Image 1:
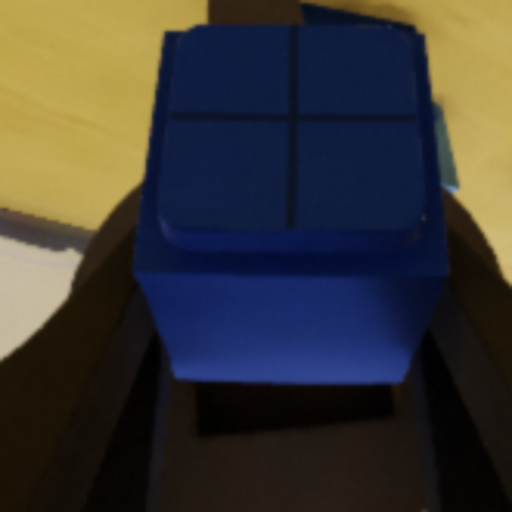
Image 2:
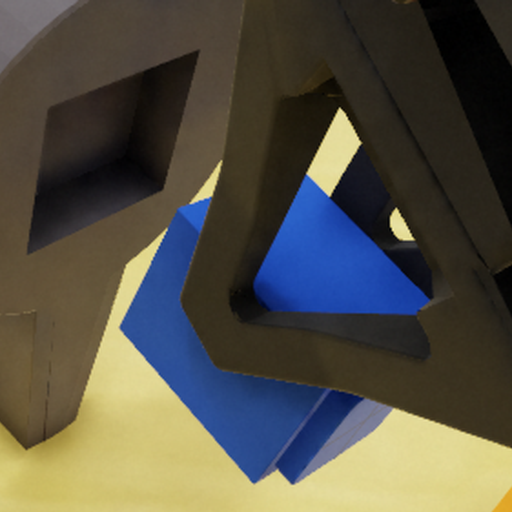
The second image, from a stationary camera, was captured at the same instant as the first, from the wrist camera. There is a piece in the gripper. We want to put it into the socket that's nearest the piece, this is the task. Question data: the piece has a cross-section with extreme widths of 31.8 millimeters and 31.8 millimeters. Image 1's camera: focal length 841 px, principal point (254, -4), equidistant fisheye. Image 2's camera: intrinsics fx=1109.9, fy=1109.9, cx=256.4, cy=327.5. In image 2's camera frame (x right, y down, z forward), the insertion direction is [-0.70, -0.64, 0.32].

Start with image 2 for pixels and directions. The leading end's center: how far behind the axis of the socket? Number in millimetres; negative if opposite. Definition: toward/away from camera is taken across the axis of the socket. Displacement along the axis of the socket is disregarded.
-0.9
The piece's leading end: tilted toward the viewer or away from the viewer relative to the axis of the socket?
toward
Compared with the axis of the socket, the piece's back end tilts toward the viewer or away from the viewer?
away
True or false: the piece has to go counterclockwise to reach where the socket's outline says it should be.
True.
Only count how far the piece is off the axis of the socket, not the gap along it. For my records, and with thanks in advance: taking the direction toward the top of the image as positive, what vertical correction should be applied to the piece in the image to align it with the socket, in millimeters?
+0.8 mm
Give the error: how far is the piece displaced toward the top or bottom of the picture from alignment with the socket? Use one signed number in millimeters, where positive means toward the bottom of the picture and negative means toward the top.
+0.8 mm
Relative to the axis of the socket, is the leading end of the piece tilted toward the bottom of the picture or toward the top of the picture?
up
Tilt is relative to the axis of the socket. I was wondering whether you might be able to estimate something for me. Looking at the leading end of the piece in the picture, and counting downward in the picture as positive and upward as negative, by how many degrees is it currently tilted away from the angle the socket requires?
-5°
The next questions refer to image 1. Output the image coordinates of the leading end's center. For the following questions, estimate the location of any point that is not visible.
(291, 281)
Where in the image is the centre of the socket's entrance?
(287, 328)
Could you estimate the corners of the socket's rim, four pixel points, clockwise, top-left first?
(179, 243), (374, 223), (404, 415), (190, 437)
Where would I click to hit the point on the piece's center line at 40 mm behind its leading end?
(292, 134)
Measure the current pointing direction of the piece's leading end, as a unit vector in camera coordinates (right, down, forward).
[0.03, 0.68, 0.74]
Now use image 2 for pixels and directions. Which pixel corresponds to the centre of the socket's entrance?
(112, 153)
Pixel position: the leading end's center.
(207, 245)
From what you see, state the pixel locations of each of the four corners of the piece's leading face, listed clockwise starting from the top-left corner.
(177, 207), (298, 163), (232, 276), (117, 328)
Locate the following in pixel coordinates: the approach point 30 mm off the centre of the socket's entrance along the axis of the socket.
(219, 250)
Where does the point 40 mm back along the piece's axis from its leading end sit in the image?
(354, 405)
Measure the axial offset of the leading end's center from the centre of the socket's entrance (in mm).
28.2 mm
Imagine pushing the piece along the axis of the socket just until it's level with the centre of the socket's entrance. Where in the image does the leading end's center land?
(107, 154)
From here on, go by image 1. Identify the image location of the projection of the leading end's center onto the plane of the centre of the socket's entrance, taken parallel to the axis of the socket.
(293, 328)
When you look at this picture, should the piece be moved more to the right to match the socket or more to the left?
left
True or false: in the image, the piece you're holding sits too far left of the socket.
False
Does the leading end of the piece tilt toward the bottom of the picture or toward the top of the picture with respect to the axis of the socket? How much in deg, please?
down, 5°
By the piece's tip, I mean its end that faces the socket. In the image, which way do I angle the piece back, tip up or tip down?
Tip up
